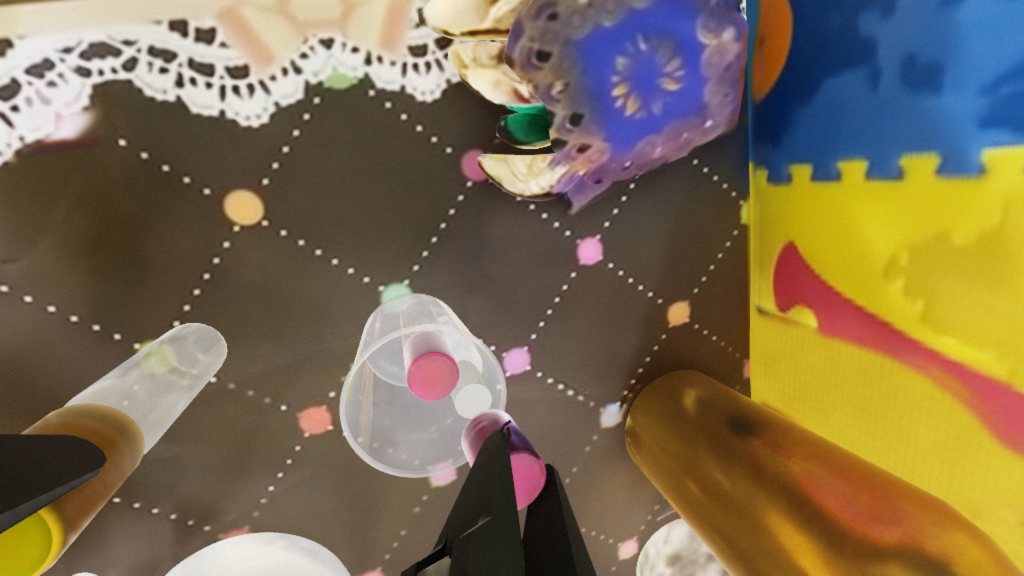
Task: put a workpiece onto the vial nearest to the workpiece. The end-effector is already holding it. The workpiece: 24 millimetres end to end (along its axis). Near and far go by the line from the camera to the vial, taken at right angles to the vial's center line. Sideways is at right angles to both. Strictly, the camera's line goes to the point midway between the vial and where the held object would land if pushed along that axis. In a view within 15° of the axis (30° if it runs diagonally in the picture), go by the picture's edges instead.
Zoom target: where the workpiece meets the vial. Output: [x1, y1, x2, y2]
[390, 340, 560, 510]
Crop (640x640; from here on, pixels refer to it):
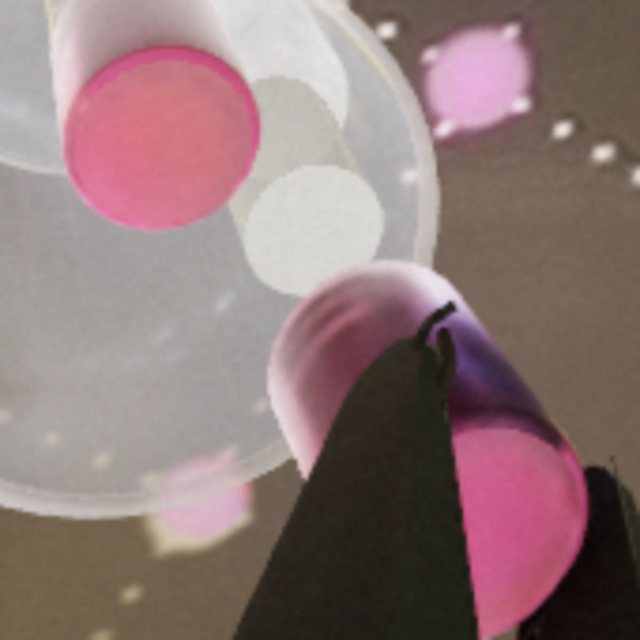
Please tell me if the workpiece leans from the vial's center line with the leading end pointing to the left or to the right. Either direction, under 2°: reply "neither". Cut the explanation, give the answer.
Left
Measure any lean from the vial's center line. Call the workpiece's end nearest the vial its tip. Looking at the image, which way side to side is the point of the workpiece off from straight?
Left
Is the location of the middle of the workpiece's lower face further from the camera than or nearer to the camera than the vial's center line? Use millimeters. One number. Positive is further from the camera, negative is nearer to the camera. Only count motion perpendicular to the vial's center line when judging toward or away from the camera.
2.1
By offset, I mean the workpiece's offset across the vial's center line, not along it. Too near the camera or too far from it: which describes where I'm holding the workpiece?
Too far from it.
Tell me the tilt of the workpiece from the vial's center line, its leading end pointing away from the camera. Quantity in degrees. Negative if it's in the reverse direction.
1.7
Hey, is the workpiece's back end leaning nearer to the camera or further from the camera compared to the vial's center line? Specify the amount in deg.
Nearer, 1.7°
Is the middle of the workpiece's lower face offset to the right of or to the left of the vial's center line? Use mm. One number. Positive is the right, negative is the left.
0.2
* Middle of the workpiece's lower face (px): (373, 362)
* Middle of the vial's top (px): (313, 231)
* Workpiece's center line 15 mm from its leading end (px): (434, 464)
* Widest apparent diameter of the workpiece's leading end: 220 px
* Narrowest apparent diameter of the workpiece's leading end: 185 px
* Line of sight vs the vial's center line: 29.3°
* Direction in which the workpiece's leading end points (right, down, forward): [-0.33, -0.16, 0.93]
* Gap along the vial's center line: 18.8 mm
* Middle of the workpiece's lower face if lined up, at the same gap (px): (362, 341)
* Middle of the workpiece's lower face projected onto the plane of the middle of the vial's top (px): (324, 249)
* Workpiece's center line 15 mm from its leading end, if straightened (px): (423, 476)
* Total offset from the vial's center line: 2.1 mm
